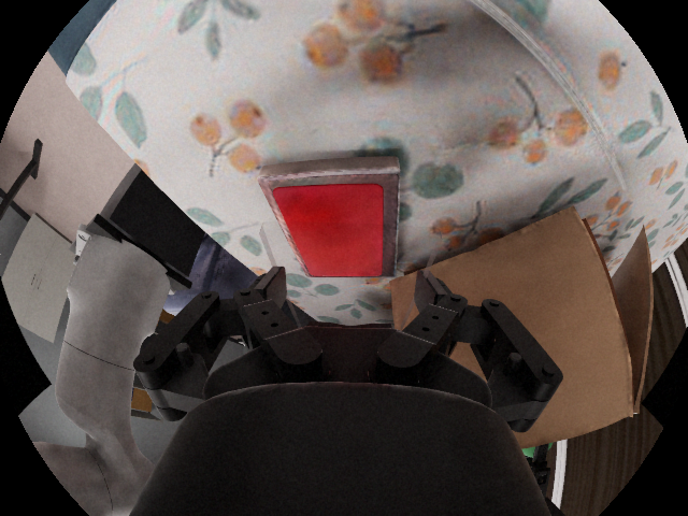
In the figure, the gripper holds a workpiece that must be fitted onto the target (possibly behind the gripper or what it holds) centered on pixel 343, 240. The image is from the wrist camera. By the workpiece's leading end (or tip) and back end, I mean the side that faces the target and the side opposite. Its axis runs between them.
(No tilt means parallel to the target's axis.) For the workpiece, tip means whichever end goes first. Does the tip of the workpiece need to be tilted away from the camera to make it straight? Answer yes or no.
no
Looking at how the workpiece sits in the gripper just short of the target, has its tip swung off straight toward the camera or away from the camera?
Its tip has swung 5° away from the camera.
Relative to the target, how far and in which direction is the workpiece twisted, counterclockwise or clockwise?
It's twisted 6° clockwise.
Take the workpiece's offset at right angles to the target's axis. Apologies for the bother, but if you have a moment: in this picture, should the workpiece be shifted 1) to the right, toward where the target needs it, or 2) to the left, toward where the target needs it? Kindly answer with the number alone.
2
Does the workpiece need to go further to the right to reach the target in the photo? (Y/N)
N
